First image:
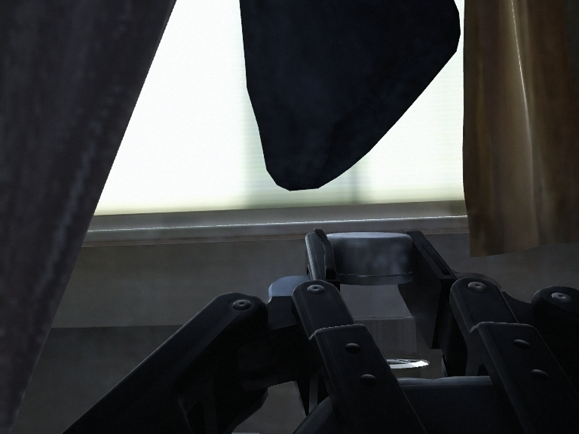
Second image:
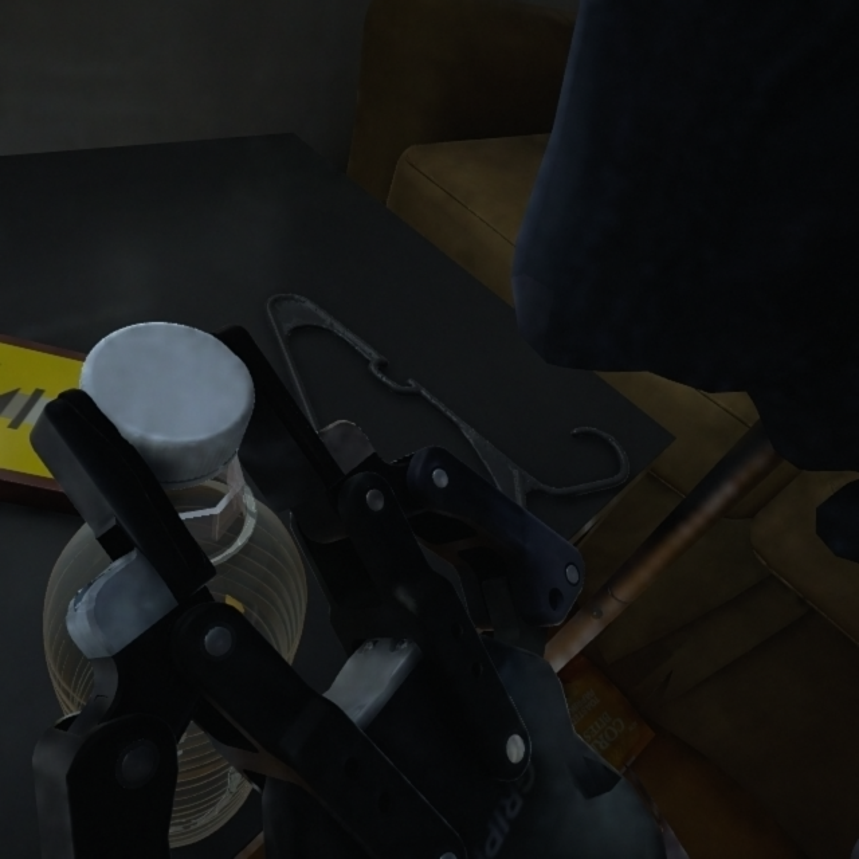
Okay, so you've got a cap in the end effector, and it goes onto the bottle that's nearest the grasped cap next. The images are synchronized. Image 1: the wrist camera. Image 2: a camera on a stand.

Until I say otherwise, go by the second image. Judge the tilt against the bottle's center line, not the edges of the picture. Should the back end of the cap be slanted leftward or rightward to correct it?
It should be slanted leftward.
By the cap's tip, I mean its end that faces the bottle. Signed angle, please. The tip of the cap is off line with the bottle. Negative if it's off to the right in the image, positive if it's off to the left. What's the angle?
7°
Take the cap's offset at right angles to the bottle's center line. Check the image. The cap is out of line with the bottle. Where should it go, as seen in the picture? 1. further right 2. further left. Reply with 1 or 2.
1
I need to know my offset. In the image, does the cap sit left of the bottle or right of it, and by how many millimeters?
Left of it, 4.0 mm
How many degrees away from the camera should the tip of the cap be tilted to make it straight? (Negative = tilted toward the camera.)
-8°
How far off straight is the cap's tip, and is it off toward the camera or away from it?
8°, away from the camera
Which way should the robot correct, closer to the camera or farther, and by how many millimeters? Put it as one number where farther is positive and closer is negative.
-2.5 mm
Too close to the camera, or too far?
Too far.
